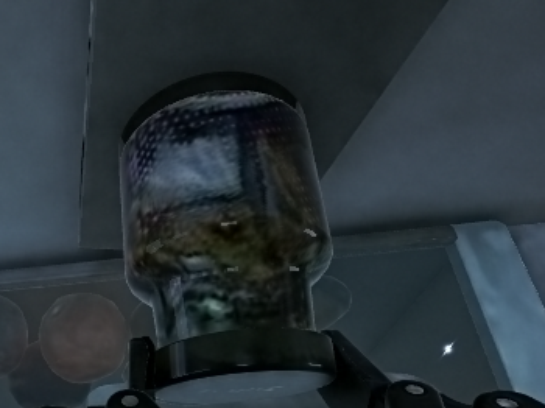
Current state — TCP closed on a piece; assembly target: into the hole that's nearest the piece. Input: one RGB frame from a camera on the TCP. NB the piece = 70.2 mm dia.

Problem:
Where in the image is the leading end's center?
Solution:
(210, 154)

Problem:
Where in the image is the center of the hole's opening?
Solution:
(210, 153)

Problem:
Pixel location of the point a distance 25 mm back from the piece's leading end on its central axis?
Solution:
(217, 211)

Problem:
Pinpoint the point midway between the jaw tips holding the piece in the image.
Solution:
(228, 355)

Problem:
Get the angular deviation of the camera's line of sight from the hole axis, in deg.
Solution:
47

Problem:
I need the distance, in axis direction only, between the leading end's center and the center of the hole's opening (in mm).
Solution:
6

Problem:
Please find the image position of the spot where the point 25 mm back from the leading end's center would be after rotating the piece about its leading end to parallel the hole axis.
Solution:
(217, 207)

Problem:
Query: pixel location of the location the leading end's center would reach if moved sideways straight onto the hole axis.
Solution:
(211, 164)

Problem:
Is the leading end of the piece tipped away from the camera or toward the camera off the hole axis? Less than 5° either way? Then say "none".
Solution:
Toward

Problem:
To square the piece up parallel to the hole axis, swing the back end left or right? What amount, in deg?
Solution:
0°

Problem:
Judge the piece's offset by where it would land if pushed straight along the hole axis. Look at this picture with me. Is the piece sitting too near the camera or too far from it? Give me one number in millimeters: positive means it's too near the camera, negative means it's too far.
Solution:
+5 mm

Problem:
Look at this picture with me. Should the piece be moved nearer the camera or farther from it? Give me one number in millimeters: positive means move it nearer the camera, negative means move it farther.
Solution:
-5 mm
